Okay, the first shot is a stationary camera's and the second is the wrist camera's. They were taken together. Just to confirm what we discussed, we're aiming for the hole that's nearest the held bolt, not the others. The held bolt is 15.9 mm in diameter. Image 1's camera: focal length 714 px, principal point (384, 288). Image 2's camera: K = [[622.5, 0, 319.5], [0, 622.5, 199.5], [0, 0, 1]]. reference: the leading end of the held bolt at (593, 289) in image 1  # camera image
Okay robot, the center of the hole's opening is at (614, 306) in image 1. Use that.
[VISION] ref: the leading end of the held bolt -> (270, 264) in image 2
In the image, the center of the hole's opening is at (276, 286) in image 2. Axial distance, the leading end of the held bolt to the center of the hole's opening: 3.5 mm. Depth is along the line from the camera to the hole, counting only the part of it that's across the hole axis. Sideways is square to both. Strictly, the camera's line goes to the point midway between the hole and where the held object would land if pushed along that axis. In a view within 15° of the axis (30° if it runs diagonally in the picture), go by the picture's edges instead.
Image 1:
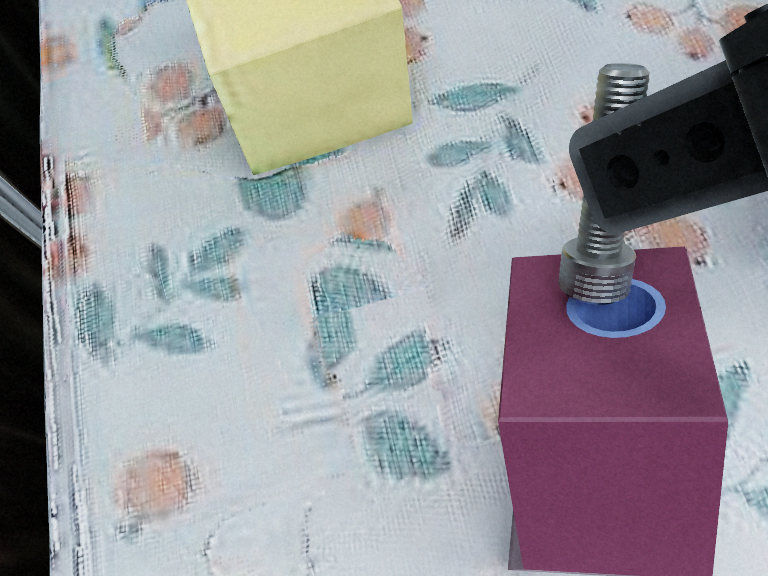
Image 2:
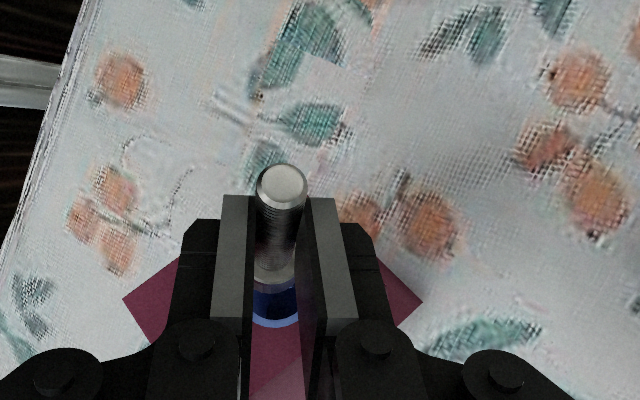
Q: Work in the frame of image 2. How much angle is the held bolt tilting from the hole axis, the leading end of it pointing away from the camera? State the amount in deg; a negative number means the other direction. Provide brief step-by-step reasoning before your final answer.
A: Leading end at (270, 264)
30 mm back along its center line: (276, 222)
If it were straight, that would be at (243, 218)
The difference has a component of 17.9 px toward the camera
At about 4.21 px/mm, that's 17.9 / 4.21 = 4.3 mm
Its rear end leans asin(4.3 / 30) = 8° that way, so its leading end points away from the camera
Answer: 8
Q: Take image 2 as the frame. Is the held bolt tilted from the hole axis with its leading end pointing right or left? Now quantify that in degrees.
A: Left, 11°
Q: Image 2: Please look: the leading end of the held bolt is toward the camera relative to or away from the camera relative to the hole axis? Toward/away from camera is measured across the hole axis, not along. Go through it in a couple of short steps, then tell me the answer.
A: Image 2: leading end at (270, 264), hole at (276, 286)
Image 1: leading end at (593, 289), hole at (614, 306)
Let g be the gap along the axis, d the offset away from image 2's camera, and s the offset to the right in image 2
s ≈ 1.5 mm
In image 2 it looks 5.6 mm out along the axis: 0.34 g + 0.94 d - 0.01 s = 5.6
In image 1 it looks 3.9 mm out along the axis: 0.77 g + 0.05 d + 0.63 s = 3.9
Solving: g = 3.5 mm, d = 4.7 mm
Answer: Away
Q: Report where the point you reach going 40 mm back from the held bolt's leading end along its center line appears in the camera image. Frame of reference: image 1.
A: (617, 115)
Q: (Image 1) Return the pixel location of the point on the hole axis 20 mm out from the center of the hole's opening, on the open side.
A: (612, 232)
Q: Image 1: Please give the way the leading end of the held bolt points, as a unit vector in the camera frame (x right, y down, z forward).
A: [0.02, 0.88, 0.48]
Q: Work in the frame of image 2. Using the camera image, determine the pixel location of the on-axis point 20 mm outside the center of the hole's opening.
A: (260, 261)
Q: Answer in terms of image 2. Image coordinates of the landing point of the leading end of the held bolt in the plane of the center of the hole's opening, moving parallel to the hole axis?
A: (273, 268)
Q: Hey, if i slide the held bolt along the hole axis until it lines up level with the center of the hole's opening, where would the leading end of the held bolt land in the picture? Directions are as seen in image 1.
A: (593, 301)
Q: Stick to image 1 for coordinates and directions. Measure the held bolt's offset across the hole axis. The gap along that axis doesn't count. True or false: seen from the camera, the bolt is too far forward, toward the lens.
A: False
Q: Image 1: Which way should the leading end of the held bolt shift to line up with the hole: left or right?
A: Right
